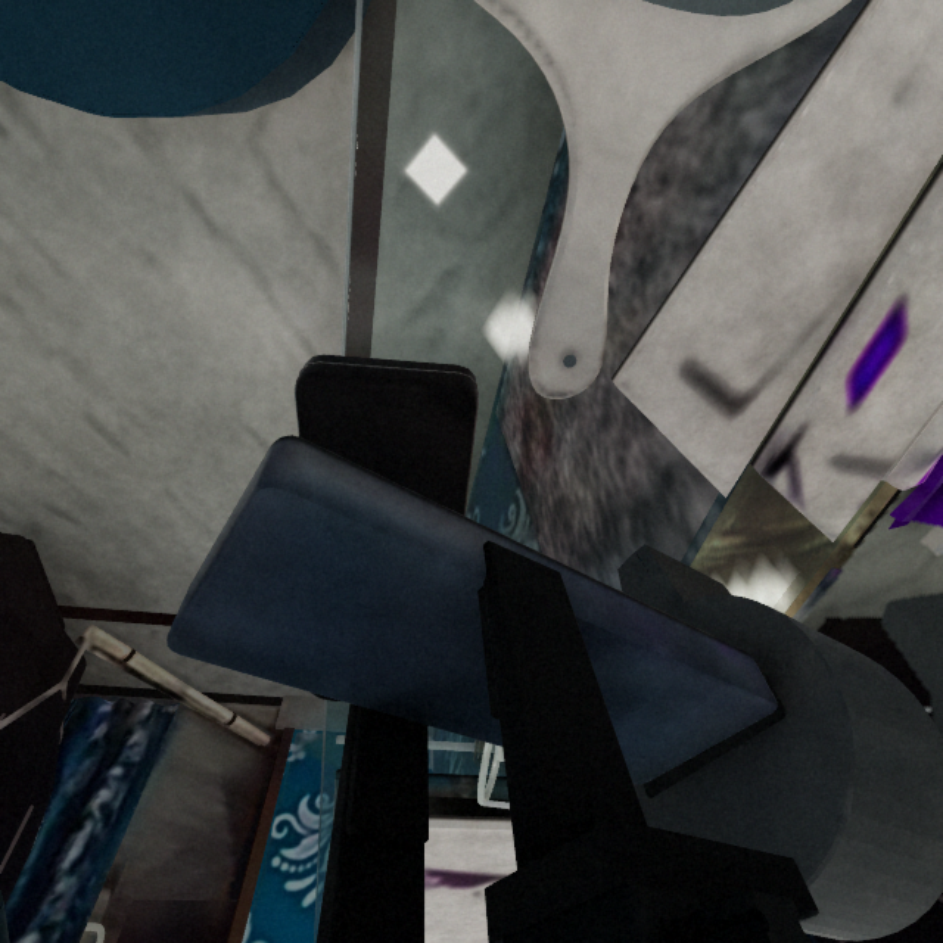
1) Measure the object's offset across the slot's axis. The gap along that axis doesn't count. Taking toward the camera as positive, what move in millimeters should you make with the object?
-1.6 mm
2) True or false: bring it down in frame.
True
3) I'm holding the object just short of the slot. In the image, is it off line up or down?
up
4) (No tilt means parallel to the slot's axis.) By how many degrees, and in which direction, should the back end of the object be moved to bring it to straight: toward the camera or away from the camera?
3.6°, away from the camera
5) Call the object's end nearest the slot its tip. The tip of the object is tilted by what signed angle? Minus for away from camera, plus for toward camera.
-3.6°
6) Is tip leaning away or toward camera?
away
